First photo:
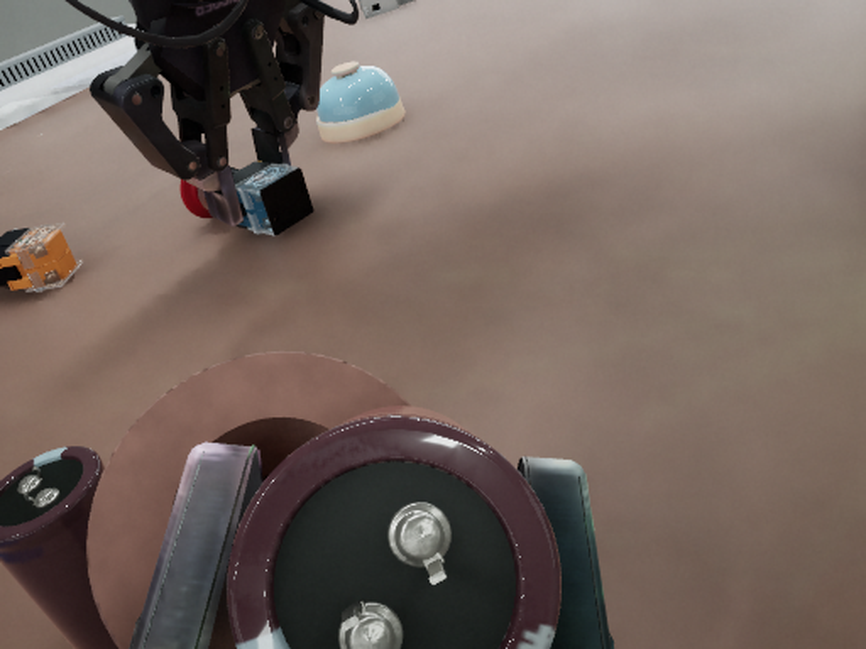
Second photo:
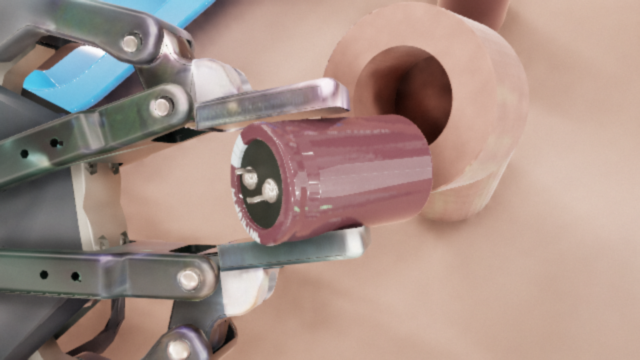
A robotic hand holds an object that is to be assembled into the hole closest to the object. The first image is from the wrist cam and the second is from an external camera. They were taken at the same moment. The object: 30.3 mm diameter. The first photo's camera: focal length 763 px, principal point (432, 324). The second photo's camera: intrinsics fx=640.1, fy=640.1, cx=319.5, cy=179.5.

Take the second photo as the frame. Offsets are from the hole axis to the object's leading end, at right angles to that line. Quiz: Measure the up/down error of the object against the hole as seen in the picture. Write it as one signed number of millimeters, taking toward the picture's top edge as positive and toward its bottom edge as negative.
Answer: -19 mm
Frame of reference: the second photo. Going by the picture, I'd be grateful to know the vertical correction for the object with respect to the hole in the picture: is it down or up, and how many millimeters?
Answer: Up, 19 mm
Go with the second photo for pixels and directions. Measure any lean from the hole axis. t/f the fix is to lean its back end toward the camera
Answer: true
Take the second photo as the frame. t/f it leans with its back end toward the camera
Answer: false
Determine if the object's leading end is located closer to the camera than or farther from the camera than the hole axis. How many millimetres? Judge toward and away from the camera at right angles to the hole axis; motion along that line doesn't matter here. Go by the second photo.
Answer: 2 mm closer
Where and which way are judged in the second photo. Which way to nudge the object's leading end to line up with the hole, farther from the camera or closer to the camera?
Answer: Farther
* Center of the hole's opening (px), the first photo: (274, 513)
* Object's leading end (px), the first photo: (400, 508)
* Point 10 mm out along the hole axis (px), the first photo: (267, 496)
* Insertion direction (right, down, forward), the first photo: [-0.07, 0.46, 0.88]
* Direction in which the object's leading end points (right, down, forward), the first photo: [-0.03, 0.08, 1.00]
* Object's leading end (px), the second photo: (397, 167)
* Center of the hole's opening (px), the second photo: (400, 100)
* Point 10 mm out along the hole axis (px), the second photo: (385, 99)
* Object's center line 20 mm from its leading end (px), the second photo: (340, 174)
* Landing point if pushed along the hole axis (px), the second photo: (409, 166)
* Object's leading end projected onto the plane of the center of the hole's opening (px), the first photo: (398, 521)
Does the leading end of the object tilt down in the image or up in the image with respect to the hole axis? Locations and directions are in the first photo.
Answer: Up
